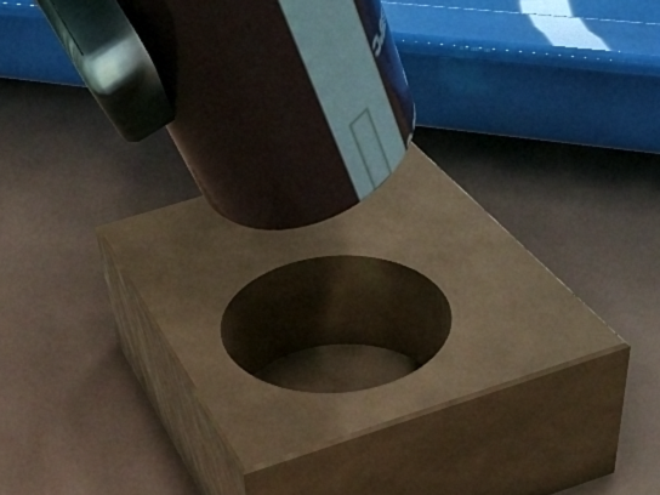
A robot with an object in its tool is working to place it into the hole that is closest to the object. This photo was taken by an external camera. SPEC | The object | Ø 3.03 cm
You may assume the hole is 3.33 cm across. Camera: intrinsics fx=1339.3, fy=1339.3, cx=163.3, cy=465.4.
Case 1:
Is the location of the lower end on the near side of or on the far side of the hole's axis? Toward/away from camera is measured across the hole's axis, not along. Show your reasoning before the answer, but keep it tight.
Lower end at (306, 146), hole at (334, 320)
Gap along the axis ≈ 26.4 mm
Pushed straight in, it lands at (316, 307)
Its miss has a component of 14.3 px to the far side
Scale that way ≈ 4.05 px/mm
Offset = 14.3 / 4.05 = 3.5 mm
=> Far side

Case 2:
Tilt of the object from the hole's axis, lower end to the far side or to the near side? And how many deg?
Far side, 14 degrees

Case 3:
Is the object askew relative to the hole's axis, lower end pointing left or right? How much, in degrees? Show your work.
Lower end at (306, 146)
20 mm back along its center line: (256, 32)
If it were straight, that would be at (297, 2)
The difference has a component of 41.4 px left
At about 8.15 px/mm, that's 41.4 / 8.15 = 5.1 mm
Its rear end leans asin(5.1 / 20) = 15° that way, so its lower end points right
=> Right, 15 degrees

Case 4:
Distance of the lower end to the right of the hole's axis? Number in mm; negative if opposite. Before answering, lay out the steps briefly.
Lower end at (306, 146), hole at (334, 320)
Gap along the axis ≈ 26.4 mm
Pushed straight in, it lands at (316, 307)
Its miss has a component of 17.5 px left
Scale that way ≈ 6.9 px/mm
Offset = 17.5 / 6.9 = 2.5 mm
=> -2.5

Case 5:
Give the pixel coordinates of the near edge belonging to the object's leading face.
(317, 228)

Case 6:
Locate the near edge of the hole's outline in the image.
(339, 392)

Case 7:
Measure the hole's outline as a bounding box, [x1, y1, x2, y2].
[221, 255, 451, 393]

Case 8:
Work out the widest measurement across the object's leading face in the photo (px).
230 px

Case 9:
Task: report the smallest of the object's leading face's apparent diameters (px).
151 px

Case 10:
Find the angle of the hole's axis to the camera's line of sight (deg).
54 degrees

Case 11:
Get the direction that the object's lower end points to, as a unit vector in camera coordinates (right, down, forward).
[0.38, 0.52, 0.76]

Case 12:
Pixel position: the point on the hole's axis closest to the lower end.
(326, 158)
